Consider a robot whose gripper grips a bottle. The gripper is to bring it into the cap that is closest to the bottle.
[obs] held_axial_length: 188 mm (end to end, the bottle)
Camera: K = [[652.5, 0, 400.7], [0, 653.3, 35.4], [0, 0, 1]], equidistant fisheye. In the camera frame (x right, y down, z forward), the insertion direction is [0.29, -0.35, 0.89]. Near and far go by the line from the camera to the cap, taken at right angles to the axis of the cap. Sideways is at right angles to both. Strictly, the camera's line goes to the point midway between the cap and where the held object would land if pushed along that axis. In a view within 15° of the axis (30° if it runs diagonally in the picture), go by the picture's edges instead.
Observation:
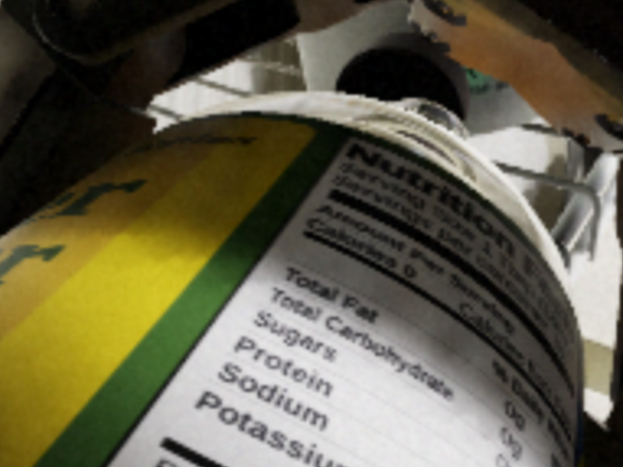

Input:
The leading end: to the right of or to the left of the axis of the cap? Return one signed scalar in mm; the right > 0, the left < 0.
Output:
8.5

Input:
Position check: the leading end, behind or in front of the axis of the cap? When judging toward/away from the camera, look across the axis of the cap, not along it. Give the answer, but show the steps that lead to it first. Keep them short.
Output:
Leading end at [417, 150], cap at [396, 110]
Gap along the axis ≈ 4.8 mm
Pushed straight in, it lands at [423, 139]
Its miss has a component of 12.1 px away from the viewer
Scale that way ≈ 3.77 px/mm
Offset = 12.1 / 3.77 = 3.2 mm
Answer: Behind

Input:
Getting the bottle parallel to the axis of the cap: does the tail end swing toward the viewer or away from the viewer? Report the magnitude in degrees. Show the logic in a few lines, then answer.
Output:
If it were straight, the bottle would be seen about 35° from end-on
It's seen about 27° from end-on
Its tail end leans 35 - 27 = 8° toward the viewer, so its leading end points away from the viewer
Answer: 8° away

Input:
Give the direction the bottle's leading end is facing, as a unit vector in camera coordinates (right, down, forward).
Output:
[0.24, -0.25, 0.94]

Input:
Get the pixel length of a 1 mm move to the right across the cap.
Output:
4.5

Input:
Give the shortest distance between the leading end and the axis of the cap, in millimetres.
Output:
9.1
